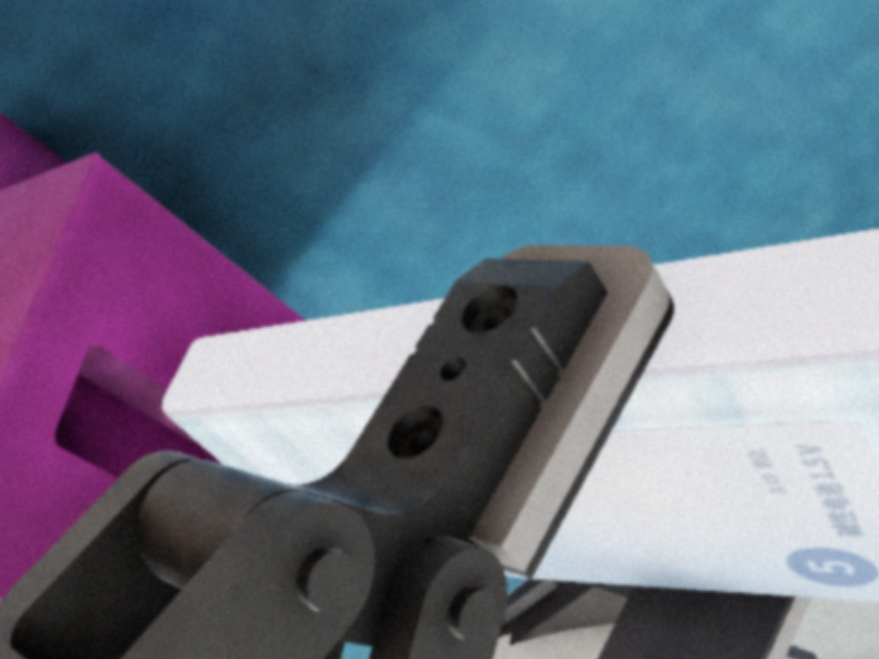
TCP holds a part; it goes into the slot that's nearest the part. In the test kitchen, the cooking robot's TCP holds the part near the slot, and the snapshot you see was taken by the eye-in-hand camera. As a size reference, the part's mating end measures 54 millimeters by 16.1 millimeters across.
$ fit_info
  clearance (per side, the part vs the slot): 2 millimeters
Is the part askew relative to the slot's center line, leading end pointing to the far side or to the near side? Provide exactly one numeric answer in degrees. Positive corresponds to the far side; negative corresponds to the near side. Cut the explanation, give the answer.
-1
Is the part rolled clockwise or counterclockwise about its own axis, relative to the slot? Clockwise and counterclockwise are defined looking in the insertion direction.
Clockwise
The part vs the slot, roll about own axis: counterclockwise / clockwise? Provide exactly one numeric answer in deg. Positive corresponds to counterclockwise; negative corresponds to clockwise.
-9
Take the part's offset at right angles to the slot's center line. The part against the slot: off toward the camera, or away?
away
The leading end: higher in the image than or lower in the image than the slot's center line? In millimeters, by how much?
Lower, 0.5 mm
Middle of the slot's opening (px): (188, 458)
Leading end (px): (269, 459)
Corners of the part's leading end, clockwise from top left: (191, 335), (362, 500), (336, 566), (153, 409)
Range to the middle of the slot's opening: 19.1 cm
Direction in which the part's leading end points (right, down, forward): [-0.73, 0.03, 0.68]
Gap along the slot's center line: 18.4 mm
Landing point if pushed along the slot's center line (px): (203, 460)
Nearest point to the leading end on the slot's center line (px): (254, 457)
